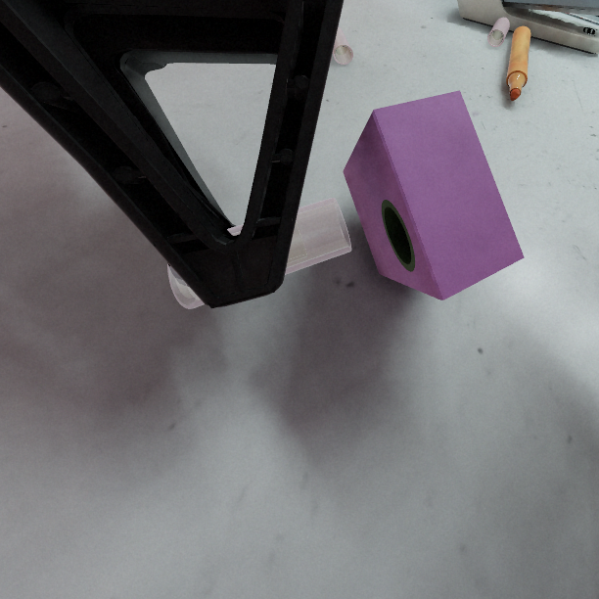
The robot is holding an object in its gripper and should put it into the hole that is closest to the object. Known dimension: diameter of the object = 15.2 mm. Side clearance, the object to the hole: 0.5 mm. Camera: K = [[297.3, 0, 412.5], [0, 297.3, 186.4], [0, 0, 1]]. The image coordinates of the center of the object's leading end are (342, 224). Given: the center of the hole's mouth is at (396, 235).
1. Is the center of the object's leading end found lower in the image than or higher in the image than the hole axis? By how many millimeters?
Higher, 8 mm

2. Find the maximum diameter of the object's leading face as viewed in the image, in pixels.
57 px

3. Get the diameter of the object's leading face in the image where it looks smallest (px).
6 px

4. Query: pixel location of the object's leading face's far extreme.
(340, 226)

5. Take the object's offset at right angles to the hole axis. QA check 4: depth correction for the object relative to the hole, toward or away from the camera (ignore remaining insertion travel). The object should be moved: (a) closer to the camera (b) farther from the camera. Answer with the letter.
a

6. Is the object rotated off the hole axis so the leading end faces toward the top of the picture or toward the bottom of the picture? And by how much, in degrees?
Down, 1.4°

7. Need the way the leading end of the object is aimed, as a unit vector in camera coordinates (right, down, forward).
[0.89, -0.28, 0.35]

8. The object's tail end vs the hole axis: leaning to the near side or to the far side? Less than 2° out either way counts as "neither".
neither

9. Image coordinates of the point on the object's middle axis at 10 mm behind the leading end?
(304, 236)

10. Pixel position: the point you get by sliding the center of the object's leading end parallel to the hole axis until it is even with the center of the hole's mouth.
(383, 209)
